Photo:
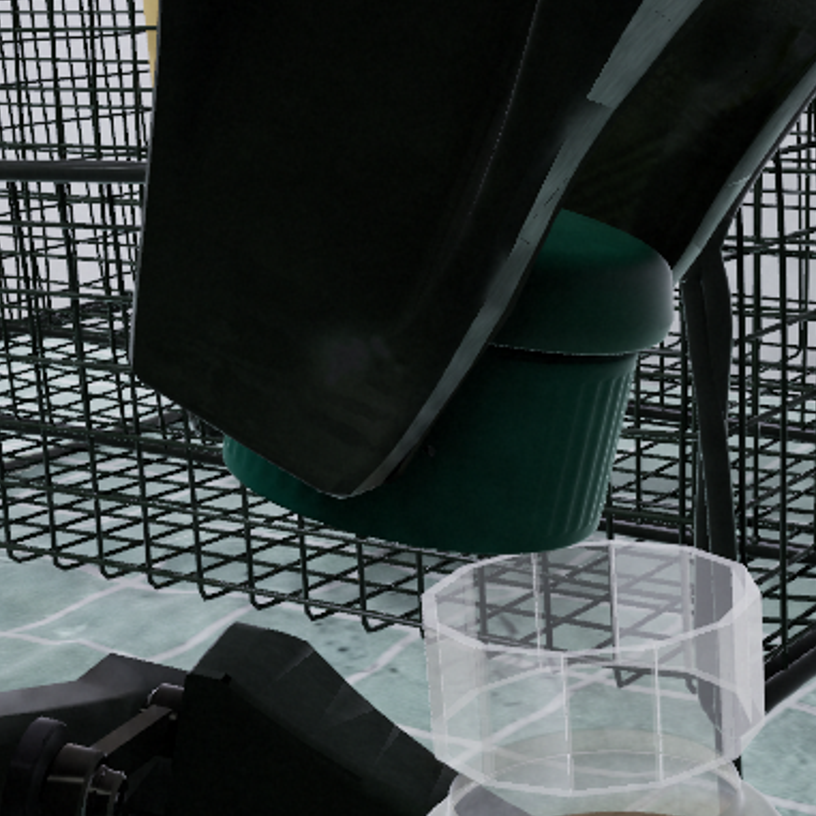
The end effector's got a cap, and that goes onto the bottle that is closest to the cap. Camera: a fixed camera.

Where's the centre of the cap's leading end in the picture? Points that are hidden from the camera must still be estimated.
(413, 485)
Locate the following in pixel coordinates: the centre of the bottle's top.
(588, 592)
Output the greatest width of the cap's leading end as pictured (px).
383
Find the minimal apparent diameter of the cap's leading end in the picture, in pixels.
112
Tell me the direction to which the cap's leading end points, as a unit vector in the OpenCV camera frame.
[-0.22, 0.94, 0.25]
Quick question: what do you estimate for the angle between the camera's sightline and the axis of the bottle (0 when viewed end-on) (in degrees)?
71
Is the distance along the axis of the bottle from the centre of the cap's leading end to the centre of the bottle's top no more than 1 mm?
No
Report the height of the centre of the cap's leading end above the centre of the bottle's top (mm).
12.4
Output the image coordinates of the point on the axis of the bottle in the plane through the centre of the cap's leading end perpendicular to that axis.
(581, 462)
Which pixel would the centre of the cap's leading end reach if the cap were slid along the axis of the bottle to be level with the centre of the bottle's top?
(423, 618)
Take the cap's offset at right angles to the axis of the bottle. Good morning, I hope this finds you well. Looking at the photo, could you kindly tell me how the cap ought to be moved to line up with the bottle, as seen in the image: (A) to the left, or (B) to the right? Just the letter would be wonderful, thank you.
B
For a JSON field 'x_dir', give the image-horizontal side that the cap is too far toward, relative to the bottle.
left
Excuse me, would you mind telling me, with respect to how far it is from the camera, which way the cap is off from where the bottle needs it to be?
Too near the camera
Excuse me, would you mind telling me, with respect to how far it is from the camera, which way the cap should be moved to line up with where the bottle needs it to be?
Farther from the camera
